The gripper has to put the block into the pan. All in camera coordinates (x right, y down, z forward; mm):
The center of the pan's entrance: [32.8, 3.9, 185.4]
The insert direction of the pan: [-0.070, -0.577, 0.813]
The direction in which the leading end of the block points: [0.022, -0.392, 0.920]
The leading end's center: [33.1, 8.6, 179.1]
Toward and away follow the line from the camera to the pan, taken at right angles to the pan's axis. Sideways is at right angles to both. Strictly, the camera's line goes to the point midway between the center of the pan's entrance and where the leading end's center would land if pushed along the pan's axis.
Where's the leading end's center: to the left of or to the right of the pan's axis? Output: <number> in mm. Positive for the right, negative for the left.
0

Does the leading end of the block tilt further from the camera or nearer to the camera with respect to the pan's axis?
further

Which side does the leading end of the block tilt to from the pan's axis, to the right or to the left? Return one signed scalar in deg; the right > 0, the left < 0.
0

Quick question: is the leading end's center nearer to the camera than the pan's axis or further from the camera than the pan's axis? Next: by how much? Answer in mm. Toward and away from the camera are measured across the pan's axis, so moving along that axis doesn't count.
0 mm
